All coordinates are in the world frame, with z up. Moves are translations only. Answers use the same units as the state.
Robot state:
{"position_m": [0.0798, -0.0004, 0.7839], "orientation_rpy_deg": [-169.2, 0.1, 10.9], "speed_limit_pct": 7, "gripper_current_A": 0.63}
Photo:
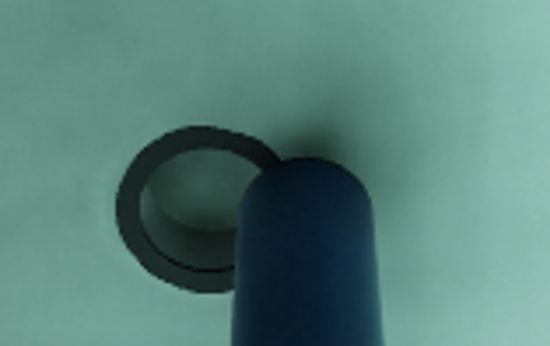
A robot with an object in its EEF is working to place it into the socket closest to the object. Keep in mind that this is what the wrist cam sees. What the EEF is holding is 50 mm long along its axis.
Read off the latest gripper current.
0.63 A
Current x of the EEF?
0.0798 m
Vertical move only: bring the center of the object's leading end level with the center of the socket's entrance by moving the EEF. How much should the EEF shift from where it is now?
[0.0000, 0.0000, -0.0029]
